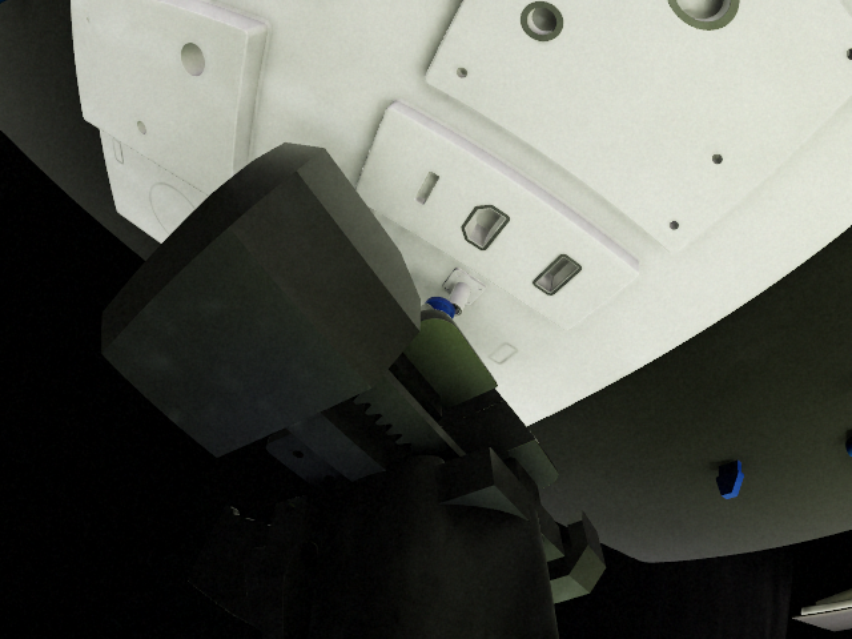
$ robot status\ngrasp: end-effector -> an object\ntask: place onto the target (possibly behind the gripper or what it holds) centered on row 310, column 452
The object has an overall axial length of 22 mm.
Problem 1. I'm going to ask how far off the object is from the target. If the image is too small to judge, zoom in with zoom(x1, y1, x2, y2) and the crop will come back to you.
zoom(350, 250, 490, 390)
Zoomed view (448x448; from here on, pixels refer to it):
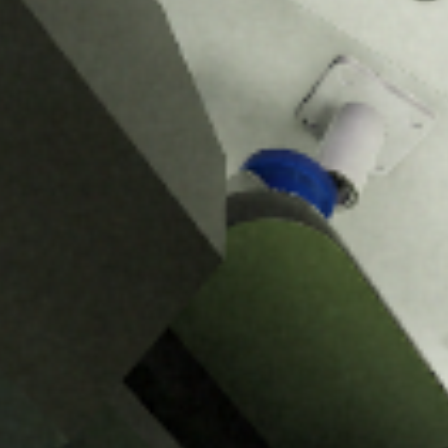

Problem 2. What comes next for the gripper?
Swing the object's rear end 4.1° to the far side, pivoting on its leading end. Shift the object 5.6 mm right and 4.5 mm to the far side. Then slide it straight on.
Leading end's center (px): x=289, y=184
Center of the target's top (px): x=329, y=191
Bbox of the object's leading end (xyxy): [241, 146, 338, 222]
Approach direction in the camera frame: [0.36, -0.71, 0.60]
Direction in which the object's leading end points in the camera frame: [0.32, -0.68, 0.66]
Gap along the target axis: 5.7 mm
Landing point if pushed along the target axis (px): x=303, y=157
